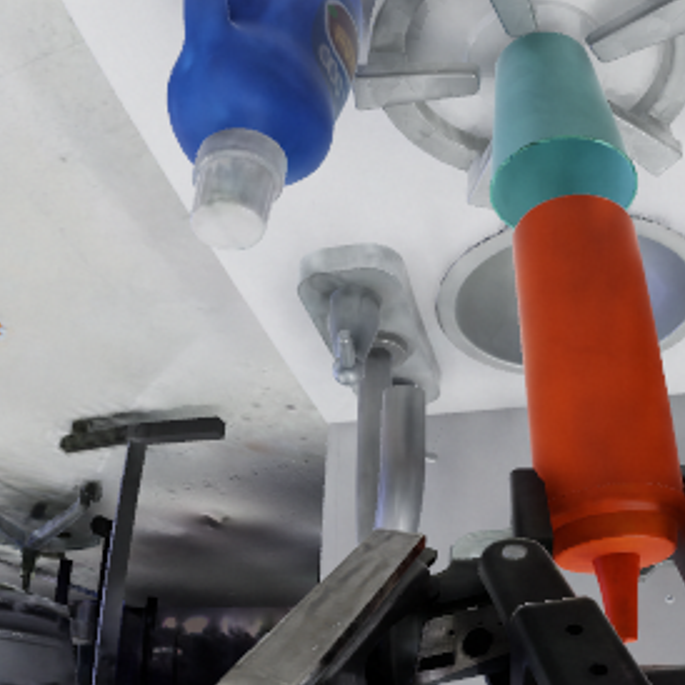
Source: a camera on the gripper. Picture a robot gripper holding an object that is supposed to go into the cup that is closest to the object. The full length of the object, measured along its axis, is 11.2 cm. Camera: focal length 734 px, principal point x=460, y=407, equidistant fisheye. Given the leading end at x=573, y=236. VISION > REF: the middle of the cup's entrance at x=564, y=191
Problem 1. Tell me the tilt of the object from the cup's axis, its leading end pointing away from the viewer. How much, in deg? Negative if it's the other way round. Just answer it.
2.3
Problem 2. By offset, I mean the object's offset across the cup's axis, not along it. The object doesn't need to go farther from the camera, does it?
Yes, it does.
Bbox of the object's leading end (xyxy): [512, 191, 634, 275]
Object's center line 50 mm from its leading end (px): x=595, y=388
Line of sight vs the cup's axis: 46.7 degrees
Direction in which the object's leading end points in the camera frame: [-0.02, -0.87, 0.49]
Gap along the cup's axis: 31.8 mm
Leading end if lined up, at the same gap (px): x=575, y=267
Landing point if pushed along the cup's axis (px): x=561, y=158
